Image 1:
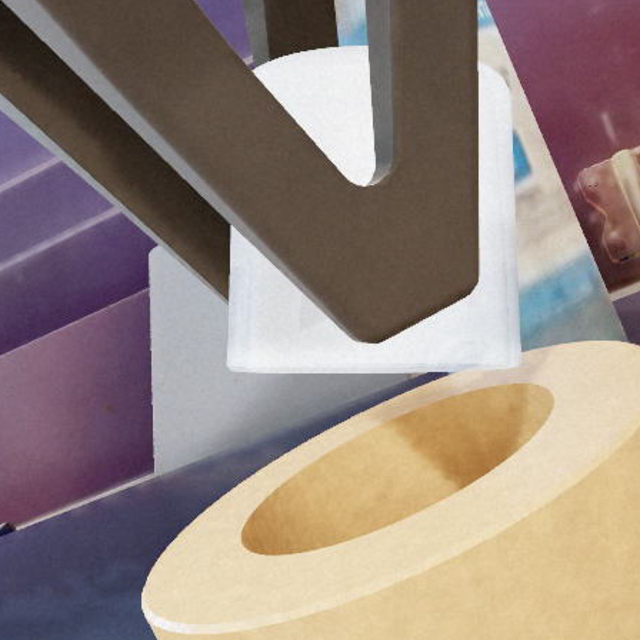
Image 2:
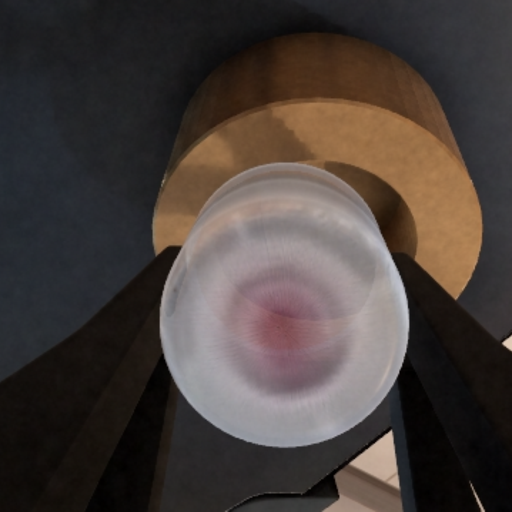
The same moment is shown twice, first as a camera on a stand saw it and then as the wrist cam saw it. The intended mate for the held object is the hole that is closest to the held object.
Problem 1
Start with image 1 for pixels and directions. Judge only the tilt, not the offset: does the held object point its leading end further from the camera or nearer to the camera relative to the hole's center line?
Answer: Nearer
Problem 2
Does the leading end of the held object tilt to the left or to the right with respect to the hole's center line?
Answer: Left
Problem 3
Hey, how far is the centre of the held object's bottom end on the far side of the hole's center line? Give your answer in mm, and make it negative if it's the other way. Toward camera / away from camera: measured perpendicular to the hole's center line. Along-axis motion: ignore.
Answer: 7
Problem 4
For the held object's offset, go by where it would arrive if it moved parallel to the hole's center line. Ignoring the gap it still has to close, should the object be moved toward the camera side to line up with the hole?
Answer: Yes
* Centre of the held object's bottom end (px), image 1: (374, 367)
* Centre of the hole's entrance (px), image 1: (395, 461)
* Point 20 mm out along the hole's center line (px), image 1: (322, 306)
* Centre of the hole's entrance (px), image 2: (316, 245)
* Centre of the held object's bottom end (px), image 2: (285, 260)
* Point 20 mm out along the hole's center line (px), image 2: (318, 321)
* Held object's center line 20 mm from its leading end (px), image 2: (285, 295)
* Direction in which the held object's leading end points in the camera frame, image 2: [0.02, -0.03, 1.00]
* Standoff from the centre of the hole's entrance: 10 mm
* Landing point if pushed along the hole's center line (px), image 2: (286, 226)
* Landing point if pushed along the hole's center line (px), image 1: (408, 438)
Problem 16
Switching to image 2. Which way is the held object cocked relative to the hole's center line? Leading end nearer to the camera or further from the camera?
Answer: Further
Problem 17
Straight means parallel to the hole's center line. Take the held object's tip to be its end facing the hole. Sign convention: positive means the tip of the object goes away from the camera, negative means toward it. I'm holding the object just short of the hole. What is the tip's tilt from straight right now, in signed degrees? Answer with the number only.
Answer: 26
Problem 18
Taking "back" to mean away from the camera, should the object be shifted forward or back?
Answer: back
